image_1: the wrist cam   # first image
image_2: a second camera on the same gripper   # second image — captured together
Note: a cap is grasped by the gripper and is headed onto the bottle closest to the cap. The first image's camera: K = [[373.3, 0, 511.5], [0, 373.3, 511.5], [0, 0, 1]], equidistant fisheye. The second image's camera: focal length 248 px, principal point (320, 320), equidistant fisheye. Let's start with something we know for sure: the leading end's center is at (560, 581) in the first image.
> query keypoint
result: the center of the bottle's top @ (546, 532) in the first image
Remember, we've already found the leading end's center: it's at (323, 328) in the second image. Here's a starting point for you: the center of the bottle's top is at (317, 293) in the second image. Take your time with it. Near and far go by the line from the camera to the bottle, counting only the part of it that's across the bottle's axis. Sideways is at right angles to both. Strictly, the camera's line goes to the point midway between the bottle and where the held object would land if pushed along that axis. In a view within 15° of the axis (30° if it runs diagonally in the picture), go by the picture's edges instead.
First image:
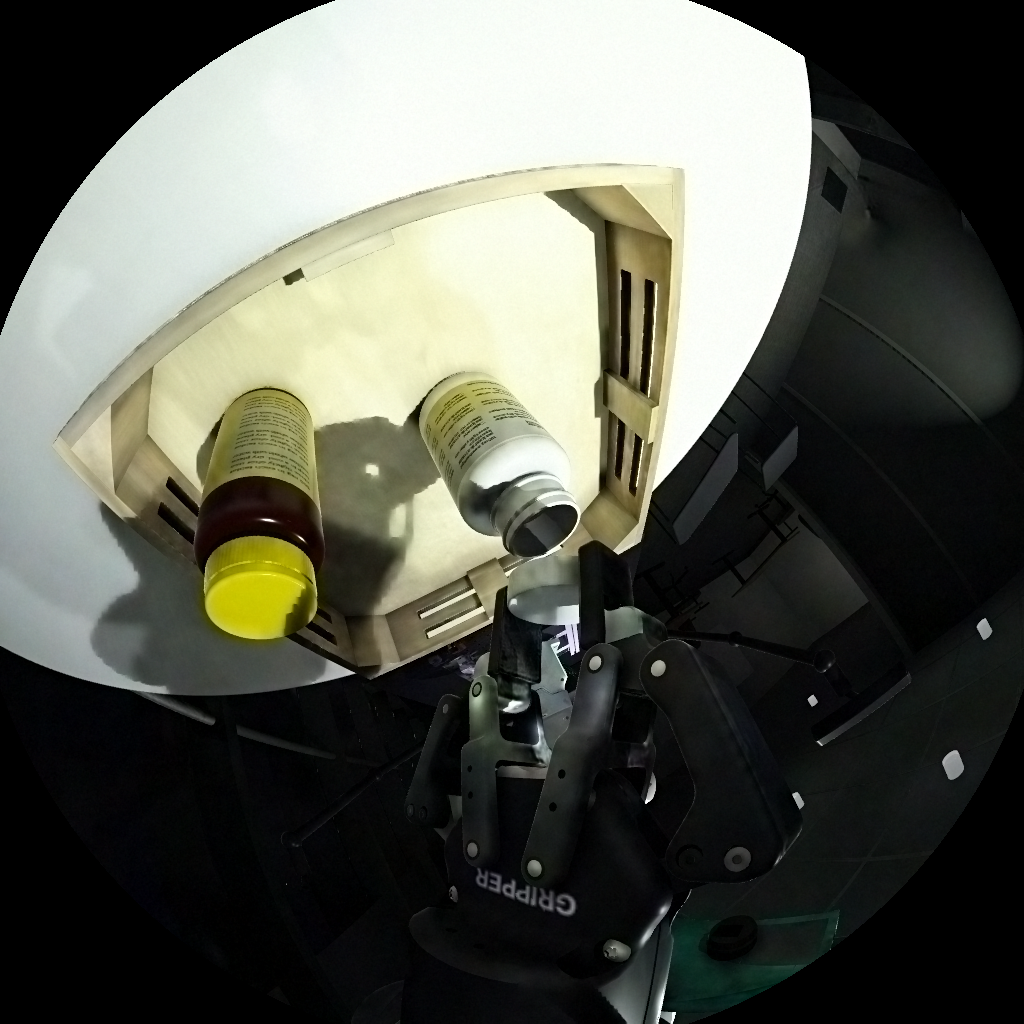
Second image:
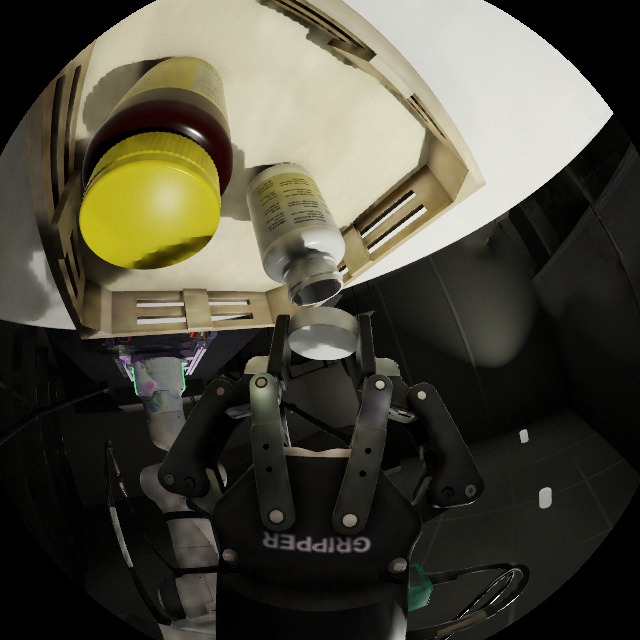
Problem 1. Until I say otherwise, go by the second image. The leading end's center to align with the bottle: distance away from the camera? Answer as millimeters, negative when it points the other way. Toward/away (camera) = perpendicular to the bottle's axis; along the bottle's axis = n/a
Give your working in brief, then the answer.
The second image: leading end at (323, 328), bottle at (317, 293)
The first image: leading end at (560, 581), bottle at (546, 532)
Let g be the gap along the axis, d the offset away from the second image's camera, and s the offset to the right in the second image
s ≈ -3.4 mm
In the second image it looks 19.7 mm out along the axis: 0.93 g + 0.38 d = 19.7
In the first image it looks -6.1 mm across the axis (right is positive): 0.54 d + 0.84 s = -6.1
Solving: g = 23.6 mm, d = -6.0 mm
Answer: 6.0
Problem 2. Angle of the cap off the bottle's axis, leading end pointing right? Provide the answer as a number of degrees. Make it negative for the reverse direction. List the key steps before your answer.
Leading end at (323, 328)
10 mm back along its center line: (322, 343)
If it were straight, that would be at (329, 344)
The difference has a component of 5.6 px left
At about 1.79 px/mm, that's 5.6 / 1.79 = 3.1 mm
Its tail end leans asin(3.1 / 10) = 18° that way, so its leading end points right
Answer: 18
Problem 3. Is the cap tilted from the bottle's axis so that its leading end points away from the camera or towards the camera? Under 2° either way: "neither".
Away
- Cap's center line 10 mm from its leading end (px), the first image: (561, 605)
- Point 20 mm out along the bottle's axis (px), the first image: (570, 567)
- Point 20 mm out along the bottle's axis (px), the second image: (328, 322)
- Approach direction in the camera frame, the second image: [-0.31, -0.91, 0.28]
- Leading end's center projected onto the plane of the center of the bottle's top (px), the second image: (311, 291)
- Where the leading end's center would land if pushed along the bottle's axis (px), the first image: (531, 537)
